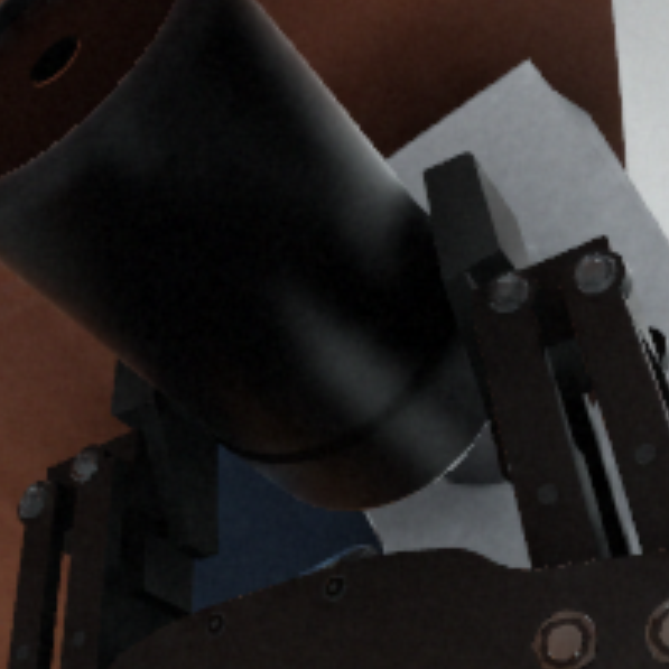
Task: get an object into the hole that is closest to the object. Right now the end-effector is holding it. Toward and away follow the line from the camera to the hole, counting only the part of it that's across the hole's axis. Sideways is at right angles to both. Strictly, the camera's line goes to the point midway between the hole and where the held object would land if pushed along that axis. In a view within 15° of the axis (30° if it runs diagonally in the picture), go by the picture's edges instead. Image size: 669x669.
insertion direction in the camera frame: [0.43, 0.17, 0.89]
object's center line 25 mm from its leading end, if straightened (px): (298, 341)
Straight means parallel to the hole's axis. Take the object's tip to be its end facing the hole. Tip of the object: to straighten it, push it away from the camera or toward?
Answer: Away
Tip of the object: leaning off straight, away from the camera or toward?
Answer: Toward
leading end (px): (374, 379)
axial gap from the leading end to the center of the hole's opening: 27 mm
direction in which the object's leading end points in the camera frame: [0.48, 0.43, 0.76]
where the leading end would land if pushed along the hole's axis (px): (435, 409)
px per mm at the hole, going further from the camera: 5.3
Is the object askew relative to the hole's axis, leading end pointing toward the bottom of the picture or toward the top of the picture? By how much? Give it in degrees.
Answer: 11 degrees down
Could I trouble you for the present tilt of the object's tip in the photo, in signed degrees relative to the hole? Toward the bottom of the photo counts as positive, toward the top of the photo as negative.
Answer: +11°
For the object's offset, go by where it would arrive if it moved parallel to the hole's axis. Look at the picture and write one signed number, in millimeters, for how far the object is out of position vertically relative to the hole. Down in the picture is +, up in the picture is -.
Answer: +12 mm
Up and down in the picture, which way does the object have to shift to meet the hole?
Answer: Up
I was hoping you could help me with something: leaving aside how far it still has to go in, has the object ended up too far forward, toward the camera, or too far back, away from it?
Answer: back
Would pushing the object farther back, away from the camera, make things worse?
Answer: Yes
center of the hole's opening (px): (479, 358)
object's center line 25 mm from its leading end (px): (289, 294)
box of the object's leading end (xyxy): [253, 260, 507, 513]
